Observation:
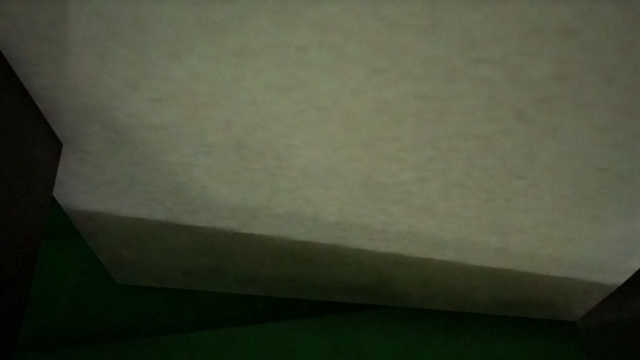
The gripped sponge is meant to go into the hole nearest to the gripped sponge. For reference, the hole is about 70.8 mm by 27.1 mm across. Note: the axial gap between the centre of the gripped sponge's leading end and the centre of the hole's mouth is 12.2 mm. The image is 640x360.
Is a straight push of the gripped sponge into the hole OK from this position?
Not yet. Swing the gripped sponge's back end 3° to the left and 6° away from the viewer, pivoting on its leading end. Roll it 10° anticlockwise, as seen from its back end. Shift the gripped sponge 25 mm to the left and 11 mm away from the viewer. Then guide it straight in.
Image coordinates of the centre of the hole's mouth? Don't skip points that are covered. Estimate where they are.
[195, 255]
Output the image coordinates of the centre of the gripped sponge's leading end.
[350, 229]
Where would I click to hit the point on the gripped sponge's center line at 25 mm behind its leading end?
[358, 150]
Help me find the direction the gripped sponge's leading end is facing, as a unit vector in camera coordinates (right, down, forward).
[0.00, 0.45, 0.90]
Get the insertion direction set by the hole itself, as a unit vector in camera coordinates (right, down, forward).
[0.09, 0.52, 0.85]
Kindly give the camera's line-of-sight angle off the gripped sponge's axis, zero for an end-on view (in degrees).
23
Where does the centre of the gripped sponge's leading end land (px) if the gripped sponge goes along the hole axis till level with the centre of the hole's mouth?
[354, 262]
